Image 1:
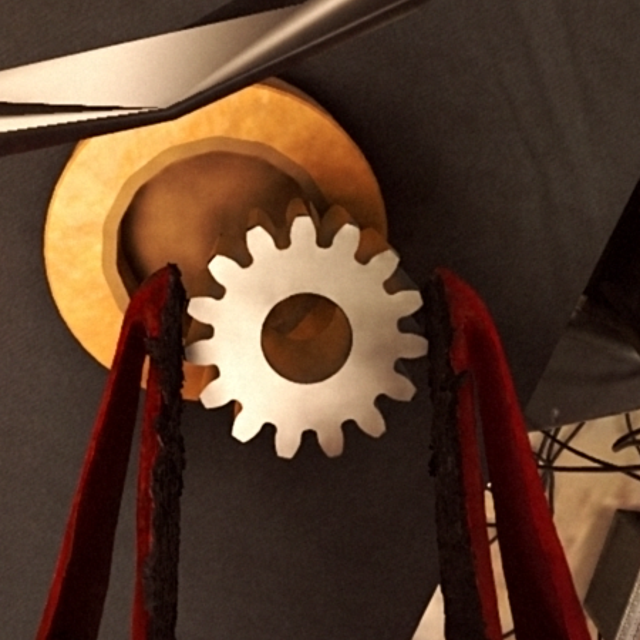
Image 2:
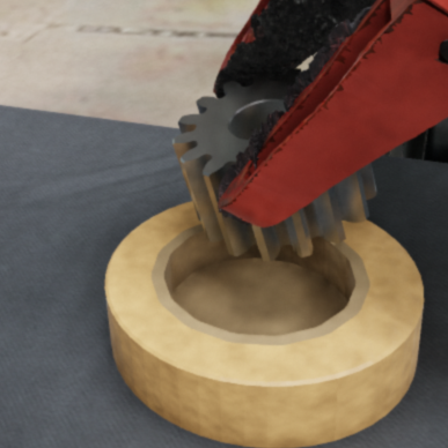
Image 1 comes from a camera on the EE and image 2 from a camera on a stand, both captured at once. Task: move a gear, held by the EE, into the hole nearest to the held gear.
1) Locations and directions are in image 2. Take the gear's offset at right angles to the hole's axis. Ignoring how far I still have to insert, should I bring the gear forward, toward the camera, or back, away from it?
I should bring it forward.

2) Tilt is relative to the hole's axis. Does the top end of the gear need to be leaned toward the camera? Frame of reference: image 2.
No

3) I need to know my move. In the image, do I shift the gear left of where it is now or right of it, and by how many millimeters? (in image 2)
Left of it, 6.3 mm

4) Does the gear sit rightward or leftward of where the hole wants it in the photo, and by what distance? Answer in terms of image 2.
Rightward, 6.3 mm

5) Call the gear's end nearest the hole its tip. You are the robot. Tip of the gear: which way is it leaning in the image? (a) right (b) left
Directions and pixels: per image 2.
a

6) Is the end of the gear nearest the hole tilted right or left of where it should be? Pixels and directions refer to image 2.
right
